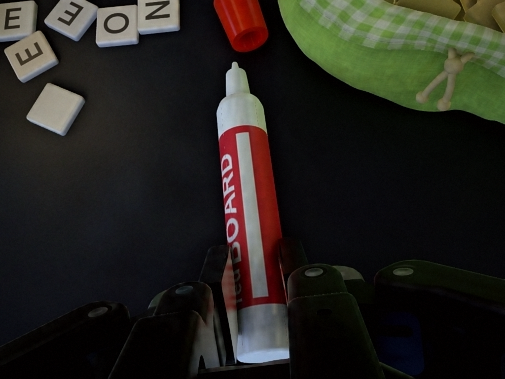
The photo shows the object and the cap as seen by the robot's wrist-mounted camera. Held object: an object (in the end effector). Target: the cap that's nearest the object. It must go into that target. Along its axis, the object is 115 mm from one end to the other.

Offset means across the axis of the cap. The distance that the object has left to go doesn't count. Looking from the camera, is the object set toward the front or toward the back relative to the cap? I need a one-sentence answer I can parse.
It is set toward the front.

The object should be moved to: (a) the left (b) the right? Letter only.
b

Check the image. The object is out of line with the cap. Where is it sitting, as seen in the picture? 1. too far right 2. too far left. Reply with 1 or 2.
2

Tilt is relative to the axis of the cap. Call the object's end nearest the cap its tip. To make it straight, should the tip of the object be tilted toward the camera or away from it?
The tip should be tilted 13.2° toward the camera.

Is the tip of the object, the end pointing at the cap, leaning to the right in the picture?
Yes

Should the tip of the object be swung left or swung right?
It should be swung left.
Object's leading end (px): (234, 63)
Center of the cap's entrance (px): (250, 39)
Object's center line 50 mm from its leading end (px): (246, 167)
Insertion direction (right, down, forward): [-0.31, -0.90, 0.30]
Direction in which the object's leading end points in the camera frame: [-0.10, -0.87, 0.49]

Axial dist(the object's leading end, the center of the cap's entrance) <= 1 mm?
No
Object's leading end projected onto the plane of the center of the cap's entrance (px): (227, 43)
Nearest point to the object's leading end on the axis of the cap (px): (257, 59)
